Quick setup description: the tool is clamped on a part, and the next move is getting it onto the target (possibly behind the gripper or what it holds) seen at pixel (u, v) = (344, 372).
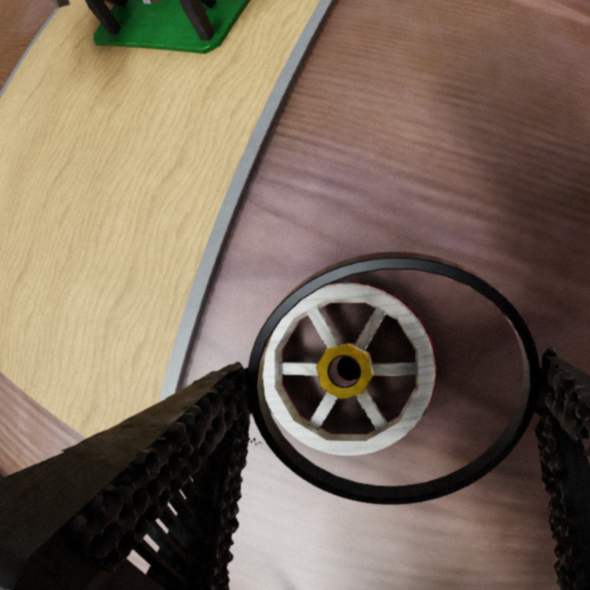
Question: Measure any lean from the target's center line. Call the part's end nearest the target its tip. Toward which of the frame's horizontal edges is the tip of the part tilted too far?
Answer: Toward the top edge
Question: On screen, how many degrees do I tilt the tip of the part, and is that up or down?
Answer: 25°, down
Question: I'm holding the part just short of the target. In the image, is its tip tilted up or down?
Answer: Up
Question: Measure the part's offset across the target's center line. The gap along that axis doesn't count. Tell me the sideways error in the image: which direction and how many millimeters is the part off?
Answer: Right, 17 mm
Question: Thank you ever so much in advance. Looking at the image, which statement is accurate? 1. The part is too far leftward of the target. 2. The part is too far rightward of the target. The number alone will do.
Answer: 2
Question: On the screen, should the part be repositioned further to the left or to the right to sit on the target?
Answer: It should be repositioned further to the left.
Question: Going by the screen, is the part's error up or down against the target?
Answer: The error is down on the screen.
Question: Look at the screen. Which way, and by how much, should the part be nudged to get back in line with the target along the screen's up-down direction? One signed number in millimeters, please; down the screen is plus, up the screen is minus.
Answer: -2 mm
